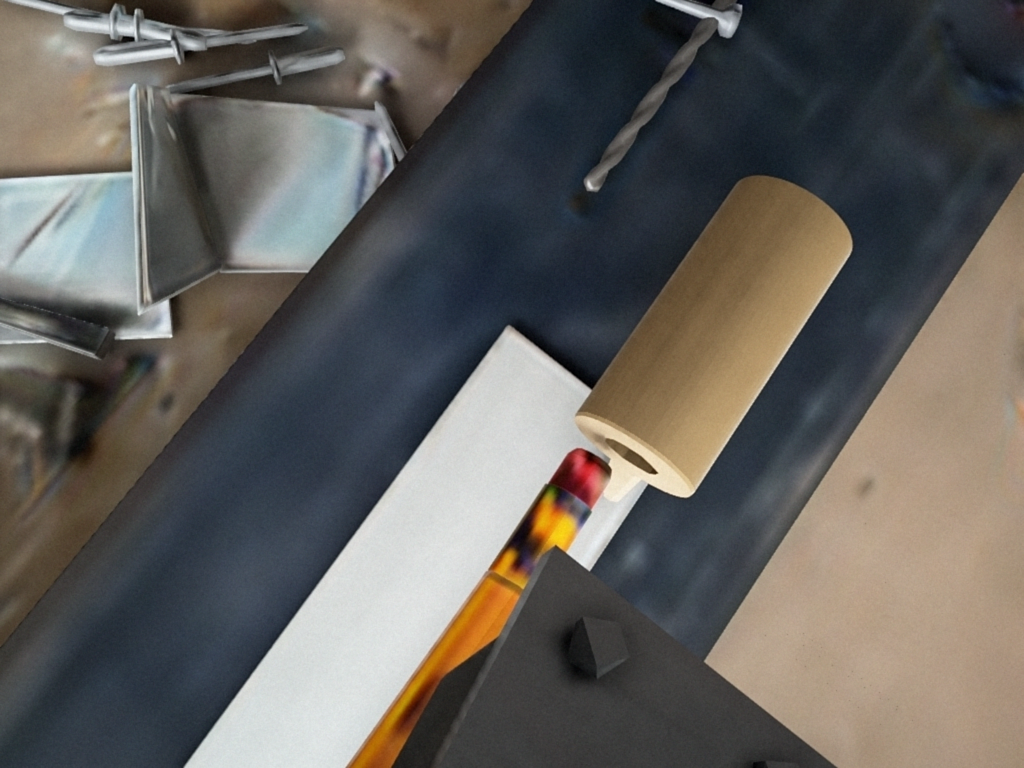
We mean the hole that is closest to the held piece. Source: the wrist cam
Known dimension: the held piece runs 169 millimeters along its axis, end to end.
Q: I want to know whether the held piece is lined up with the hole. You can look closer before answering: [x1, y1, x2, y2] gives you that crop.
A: [470, 370, 720, 620]
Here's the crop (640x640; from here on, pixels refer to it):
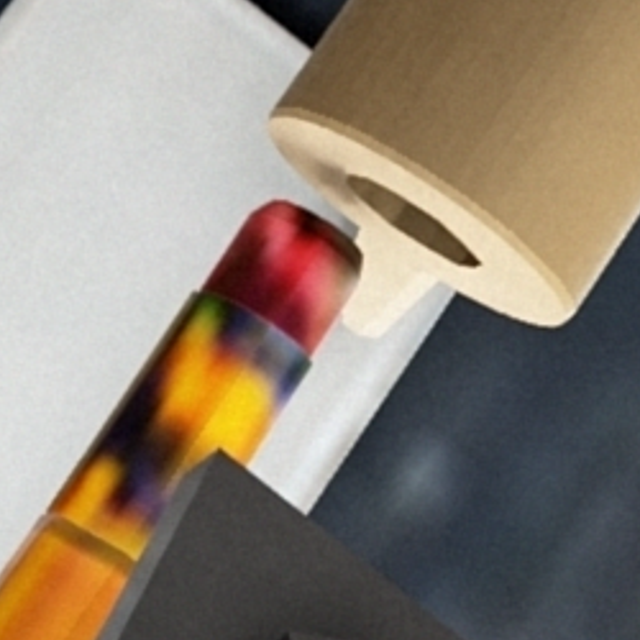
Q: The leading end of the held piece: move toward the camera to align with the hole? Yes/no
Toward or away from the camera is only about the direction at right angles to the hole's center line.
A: Yes
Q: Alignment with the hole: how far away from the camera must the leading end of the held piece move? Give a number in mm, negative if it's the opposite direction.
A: -1.5
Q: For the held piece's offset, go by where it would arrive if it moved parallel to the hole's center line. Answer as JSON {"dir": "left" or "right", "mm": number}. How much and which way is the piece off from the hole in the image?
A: {"dir": "left", "mm": 4.2}
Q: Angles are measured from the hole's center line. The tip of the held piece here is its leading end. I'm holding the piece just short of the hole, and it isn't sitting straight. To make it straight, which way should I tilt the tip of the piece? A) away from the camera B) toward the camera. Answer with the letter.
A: B
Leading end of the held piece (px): (320, 228)
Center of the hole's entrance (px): (413, 222)
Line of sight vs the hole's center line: 77.9°
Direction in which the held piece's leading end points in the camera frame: [0.57, -0.77, 0.30]
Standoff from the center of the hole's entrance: 3.1 mm
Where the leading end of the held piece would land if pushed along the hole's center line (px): (349, 185)
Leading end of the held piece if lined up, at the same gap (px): (383, 266)
